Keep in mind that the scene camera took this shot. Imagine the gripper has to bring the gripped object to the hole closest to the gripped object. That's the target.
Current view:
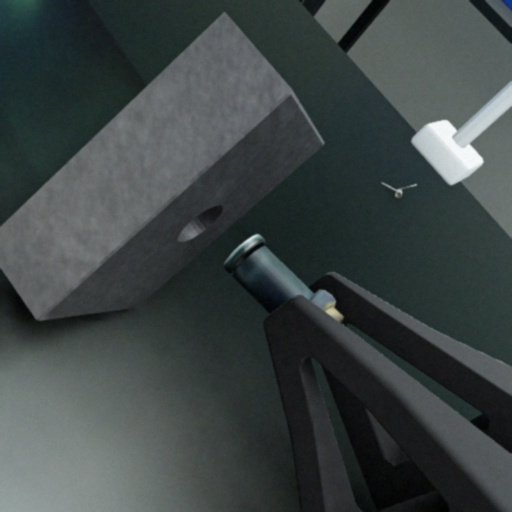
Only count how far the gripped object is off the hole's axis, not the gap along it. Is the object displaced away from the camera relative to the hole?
Yes

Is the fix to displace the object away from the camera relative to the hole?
No

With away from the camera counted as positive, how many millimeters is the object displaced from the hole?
2.3 mm

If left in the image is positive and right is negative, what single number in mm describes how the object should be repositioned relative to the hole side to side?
+4.4 mm

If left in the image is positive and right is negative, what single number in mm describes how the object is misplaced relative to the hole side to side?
-4.4 mm

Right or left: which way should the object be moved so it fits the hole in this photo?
left

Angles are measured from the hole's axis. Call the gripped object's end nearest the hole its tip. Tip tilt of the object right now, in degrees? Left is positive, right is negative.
+5°

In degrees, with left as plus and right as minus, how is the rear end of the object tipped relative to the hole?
-5°
